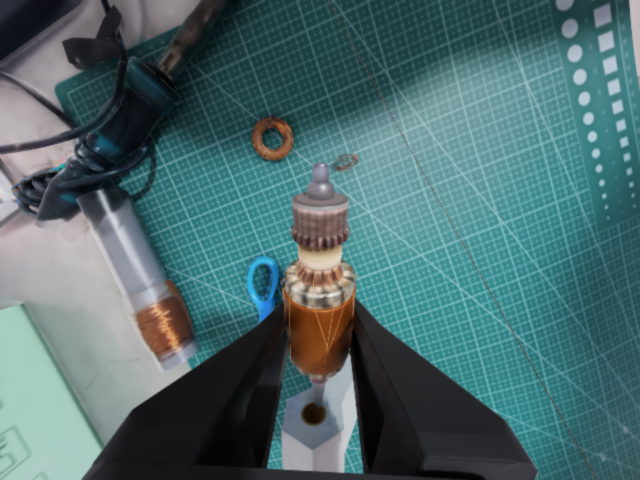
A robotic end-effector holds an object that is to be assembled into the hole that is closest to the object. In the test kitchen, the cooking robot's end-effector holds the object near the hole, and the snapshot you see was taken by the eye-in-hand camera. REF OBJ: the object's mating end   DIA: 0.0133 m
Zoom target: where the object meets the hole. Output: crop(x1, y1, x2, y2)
crop(230, 300, 380, 450)
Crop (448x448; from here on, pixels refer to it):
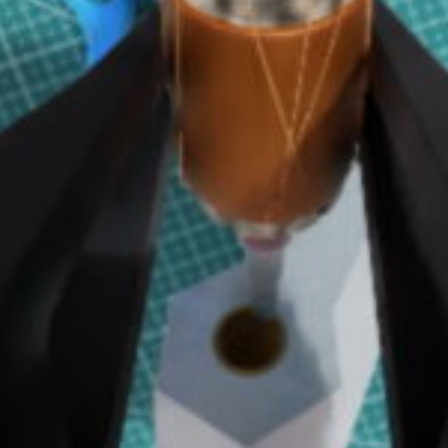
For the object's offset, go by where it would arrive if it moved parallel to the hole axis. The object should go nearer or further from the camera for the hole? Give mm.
Nearer, 2.0 mm.
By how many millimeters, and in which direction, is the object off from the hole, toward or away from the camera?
2.0 mm away from the camera
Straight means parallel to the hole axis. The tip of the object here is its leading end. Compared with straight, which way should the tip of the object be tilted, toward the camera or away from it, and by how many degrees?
Toward the camera, 20.6°
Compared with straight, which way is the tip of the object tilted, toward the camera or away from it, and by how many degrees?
Away from the camera, 20.6°
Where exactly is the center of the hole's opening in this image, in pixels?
(250, 338)
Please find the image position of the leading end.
(264, 305)
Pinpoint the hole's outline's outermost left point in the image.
(218, 338)
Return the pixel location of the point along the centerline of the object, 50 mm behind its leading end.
(266, 167)
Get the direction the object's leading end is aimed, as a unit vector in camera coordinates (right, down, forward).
[-0.01, 0.88, 0.47]
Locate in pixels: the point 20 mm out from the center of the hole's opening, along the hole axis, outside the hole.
(249, 257)
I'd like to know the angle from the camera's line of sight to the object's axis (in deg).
24.2 degrees
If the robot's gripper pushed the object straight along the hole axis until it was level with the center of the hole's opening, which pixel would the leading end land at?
(265, 329)
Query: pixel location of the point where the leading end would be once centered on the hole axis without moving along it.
(249, 314)
